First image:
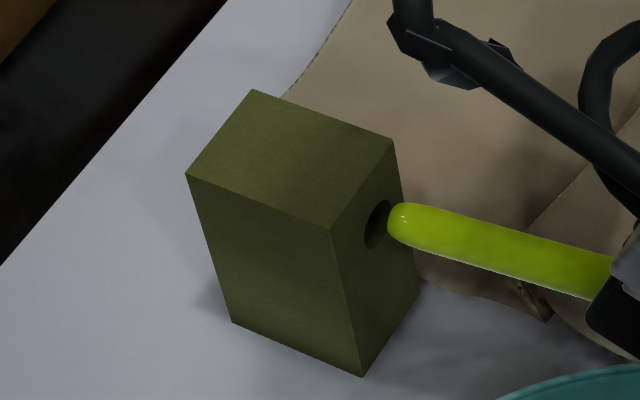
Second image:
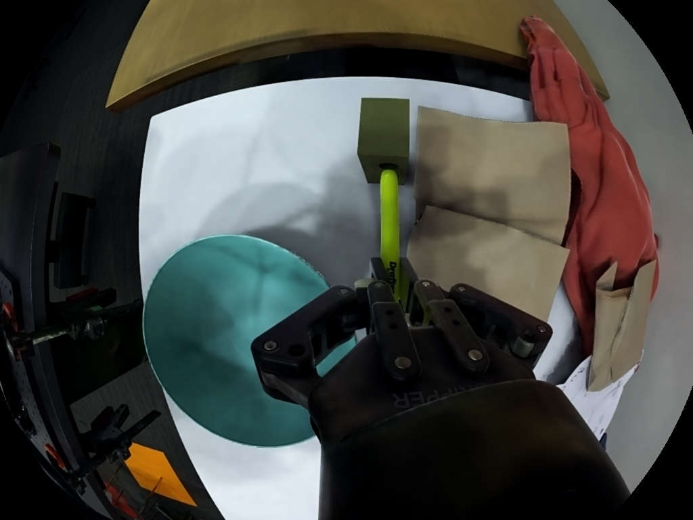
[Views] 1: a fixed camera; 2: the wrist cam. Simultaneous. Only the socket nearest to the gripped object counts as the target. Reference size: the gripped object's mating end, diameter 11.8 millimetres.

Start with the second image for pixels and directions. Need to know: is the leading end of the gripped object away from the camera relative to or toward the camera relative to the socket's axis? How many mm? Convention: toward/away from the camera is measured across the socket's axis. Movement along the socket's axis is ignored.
4.8 mm toward
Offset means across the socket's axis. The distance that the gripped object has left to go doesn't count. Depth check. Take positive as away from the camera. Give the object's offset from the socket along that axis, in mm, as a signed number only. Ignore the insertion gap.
-4.8
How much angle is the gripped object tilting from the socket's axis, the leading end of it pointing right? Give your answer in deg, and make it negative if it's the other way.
-5
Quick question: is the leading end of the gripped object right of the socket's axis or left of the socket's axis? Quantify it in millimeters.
0.2 mm right
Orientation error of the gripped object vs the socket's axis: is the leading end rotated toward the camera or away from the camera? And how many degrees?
1° away
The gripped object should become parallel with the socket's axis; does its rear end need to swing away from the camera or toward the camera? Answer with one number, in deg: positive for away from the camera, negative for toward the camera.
1
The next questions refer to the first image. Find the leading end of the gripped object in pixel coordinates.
(392, 218)
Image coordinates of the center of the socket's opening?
(377, 224)
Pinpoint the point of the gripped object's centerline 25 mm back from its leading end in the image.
(479, 243)
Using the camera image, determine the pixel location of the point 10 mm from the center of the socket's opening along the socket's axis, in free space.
(410, 236)
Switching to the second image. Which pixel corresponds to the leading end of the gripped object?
(388, 171)
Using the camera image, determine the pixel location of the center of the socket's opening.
(388, 166)
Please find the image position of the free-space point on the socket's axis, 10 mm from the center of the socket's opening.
(387, 179)
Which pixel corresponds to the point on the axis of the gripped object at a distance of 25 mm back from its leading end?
(389, 206)
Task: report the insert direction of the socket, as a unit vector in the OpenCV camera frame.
[0.08, -1.00, -0.03]
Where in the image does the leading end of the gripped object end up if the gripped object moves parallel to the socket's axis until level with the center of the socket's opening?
(389, 164)
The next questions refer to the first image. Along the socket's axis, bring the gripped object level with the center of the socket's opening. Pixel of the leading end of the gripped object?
(376, 212)
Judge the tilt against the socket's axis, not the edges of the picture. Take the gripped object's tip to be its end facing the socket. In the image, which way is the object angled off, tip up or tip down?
Tip down
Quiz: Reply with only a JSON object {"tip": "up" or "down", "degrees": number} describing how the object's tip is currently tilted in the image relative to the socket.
{"tip": "down", "degrees": 5}
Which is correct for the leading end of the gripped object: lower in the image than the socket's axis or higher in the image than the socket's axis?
Higher
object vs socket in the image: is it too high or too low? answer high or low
high
